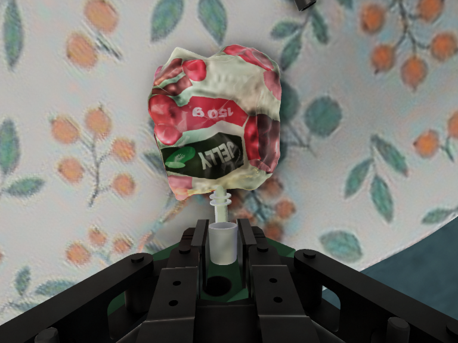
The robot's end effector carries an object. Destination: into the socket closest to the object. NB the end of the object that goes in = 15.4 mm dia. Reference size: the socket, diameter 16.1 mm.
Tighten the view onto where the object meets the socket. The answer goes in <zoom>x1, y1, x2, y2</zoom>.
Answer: <zoom>190, 200, 290, 300</zoom>
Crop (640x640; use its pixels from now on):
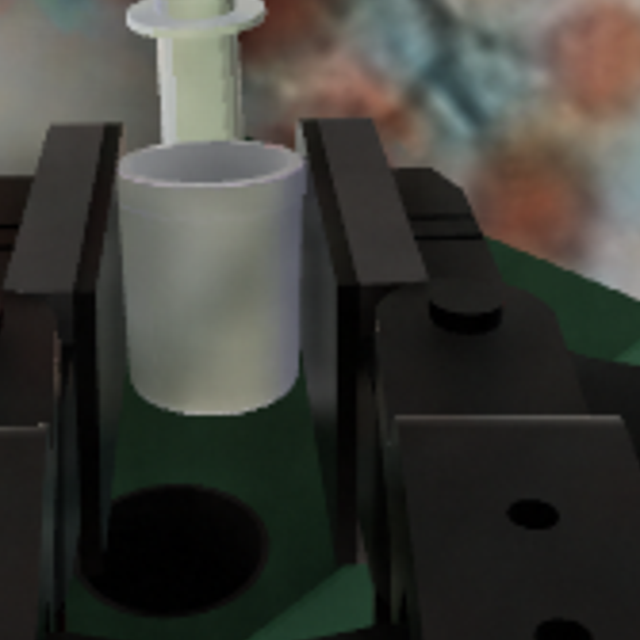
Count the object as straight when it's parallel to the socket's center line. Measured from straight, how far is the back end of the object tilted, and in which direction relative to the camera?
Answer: 13°, away from the camera
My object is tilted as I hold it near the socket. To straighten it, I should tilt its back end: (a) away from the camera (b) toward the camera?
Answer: b
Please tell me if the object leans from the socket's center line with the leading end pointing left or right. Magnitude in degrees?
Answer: Left, 1 deg
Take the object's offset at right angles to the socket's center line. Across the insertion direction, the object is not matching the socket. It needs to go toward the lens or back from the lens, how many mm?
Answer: Toward the lens, 2 mm.
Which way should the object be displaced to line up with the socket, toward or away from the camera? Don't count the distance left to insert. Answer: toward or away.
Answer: toward
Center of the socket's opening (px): (171,547)
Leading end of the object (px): (214,388)
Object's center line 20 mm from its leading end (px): (209,161)
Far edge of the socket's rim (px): (170,488)
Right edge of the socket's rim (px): (262,542)
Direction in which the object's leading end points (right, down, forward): [0.02, 1.00, 0.04]
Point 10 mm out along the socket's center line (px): (167,449)
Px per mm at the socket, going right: 11.4
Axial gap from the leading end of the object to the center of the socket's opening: 15 mm
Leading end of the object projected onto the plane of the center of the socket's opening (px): (219,532)
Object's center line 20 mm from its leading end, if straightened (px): (208,180)
